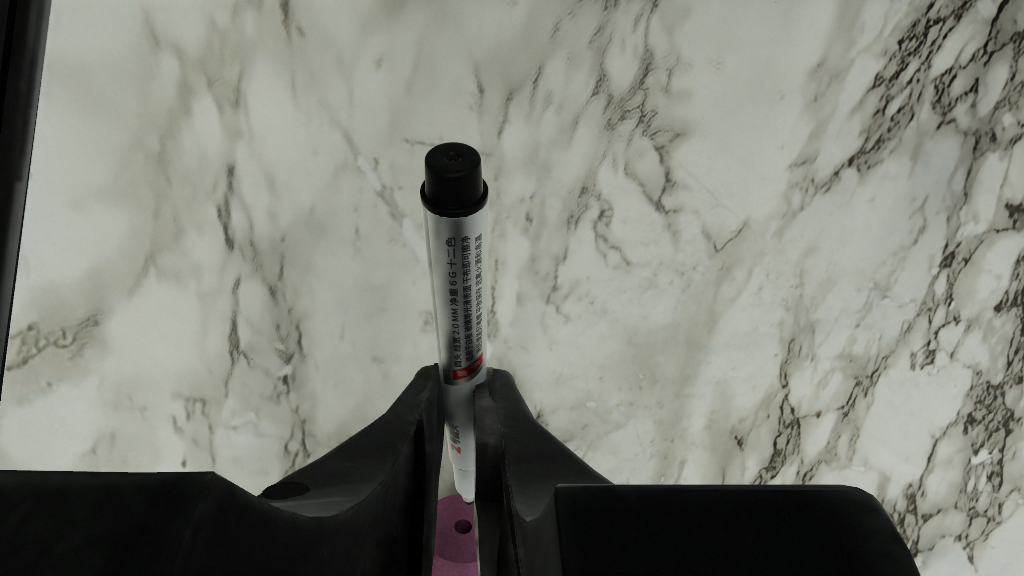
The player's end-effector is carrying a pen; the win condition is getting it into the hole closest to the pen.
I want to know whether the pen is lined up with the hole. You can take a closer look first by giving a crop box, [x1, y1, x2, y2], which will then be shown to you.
[340, 366, 550, 576]
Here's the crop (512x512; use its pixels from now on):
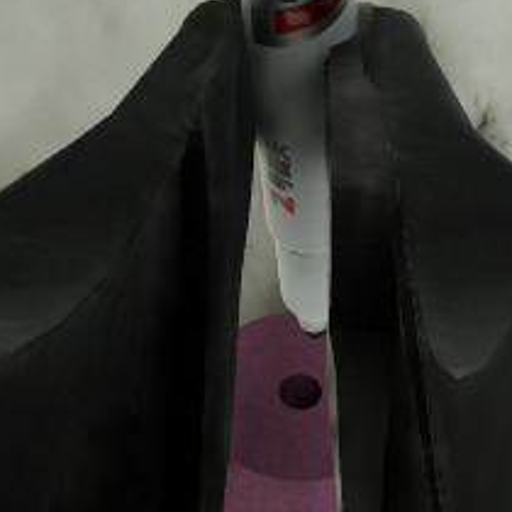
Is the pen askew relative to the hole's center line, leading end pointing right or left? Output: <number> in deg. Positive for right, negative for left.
4
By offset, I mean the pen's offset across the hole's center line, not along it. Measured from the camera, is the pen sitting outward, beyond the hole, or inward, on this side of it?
Inward
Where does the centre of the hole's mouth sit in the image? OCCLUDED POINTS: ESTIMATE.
[300, 391]
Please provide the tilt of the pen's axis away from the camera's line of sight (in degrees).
22
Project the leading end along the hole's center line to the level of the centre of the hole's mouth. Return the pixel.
[304, 430]
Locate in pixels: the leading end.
[315, 337]
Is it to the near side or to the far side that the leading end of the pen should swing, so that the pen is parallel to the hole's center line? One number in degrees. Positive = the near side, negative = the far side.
20
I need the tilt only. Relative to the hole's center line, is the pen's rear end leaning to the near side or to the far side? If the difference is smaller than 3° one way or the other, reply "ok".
near side
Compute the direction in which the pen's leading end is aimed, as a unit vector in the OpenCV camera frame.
[-0.03, 0.66, 0.75]
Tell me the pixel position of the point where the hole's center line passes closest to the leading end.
[310, 299]
